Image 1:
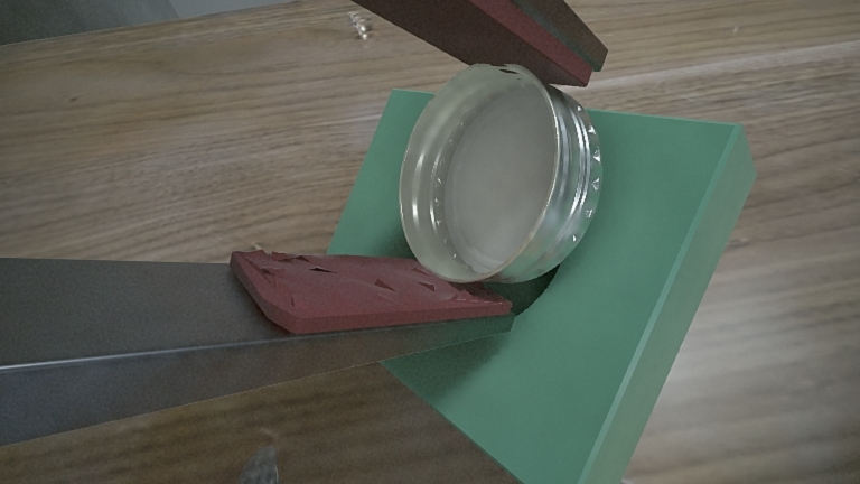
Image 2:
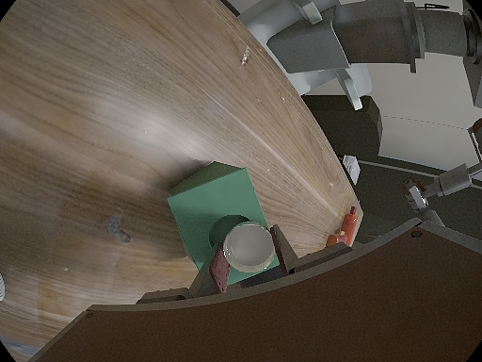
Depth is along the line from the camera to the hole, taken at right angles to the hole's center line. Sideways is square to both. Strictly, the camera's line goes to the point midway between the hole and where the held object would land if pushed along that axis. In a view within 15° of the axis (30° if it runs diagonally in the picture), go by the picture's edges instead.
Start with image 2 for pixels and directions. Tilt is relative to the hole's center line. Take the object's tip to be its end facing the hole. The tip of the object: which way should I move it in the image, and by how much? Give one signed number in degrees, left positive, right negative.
10°
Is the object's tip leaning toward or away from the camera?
It's leaning away from the camera.
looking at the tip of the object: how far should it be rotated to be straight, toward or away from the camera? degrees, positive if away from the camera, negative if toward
-6°
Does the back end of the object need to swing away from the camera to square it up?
Yes
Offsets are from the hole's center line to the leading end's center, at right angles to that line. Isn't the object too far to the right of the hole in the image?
Yes
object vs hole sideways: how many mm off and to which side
11.0 mm, right
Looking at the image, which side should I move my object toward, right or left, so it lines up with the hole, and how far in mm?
Left, 11.0 mm
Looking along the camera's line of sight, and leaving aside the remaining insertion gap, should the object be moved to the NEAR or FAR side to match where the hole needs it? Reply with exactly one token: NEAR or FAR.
NEAR
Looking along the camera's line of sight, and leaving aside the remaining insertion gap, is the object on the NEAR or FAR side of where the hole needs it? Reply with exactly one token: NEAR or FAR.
FAR
